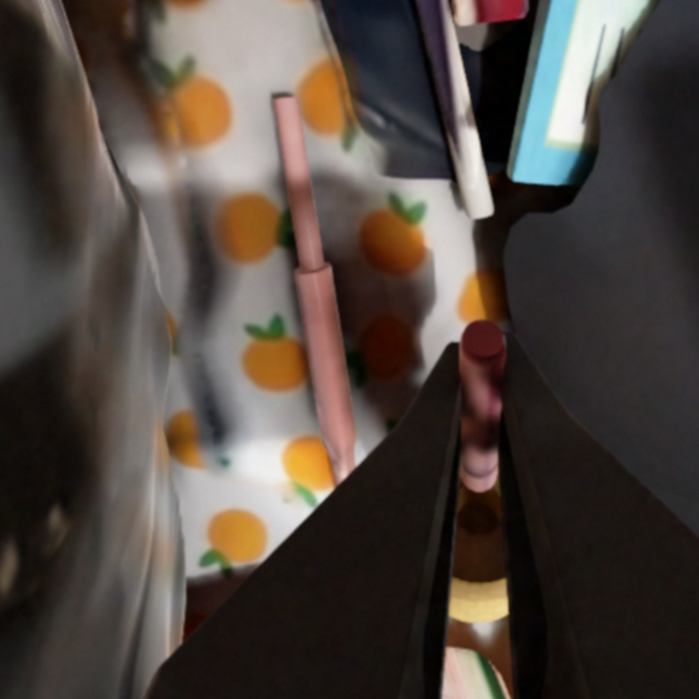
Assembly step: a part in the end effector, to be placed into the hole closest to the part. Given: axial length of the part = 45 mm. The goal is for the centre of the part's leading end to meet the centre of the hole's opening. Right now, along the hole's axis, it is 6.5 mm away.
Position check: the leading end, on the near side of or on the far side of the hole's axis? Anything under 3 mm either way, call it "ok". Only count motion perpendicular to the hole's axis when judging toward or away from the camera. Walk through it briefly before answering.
Leading end at (478, 471), hole at (478, 507)
Gap along the axis ≈ 6.5 mm
Pushed straight in, it lands at (477, 486)
Its miss has a component of 20.9 px to the far side
Scale that way ≈ 4.49 px/mm
Offset = 20.9 / 4.49 = 4.7 mm
Final answer: far side

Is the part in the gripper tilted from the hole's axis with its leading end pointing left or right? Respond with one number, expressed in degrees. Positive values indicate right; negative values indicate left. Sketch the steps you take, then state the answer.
Leading end at (478, 471)
30 mm back along its center line: (482, 390)
If it were straight, that would be at (483, 387)
The difference has a component of 1.4 px left
At about 5.35 px/mm, that's 1.4 / 5.35 = 0.3 mm
Its rear end leans asin(0.3 / 30) = 1° that way, so its leading end points right
Final answer: 1

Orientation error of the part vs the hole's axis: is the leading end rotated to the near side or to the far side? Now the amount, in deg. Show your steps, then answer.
Leading end at (478, 471)
30 mm back along its center line: (482, 390)
If it were straight, that would be at (483, 387)
The difference has a component of 3.5 px to the near side
At about 4.52 px/mm, that's 3.5 / 4.52 = 0.8 mm
Its rear end leans asin(0.8 / 30) = 2° that way, so its leading end points to the far side
Final answer: 2° to the far side

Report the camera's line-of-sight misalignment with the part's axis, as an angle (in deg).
27

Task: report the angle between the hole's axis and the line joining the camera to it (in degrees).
25

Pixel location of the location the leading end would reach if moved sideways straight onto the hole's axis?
(479, 492)
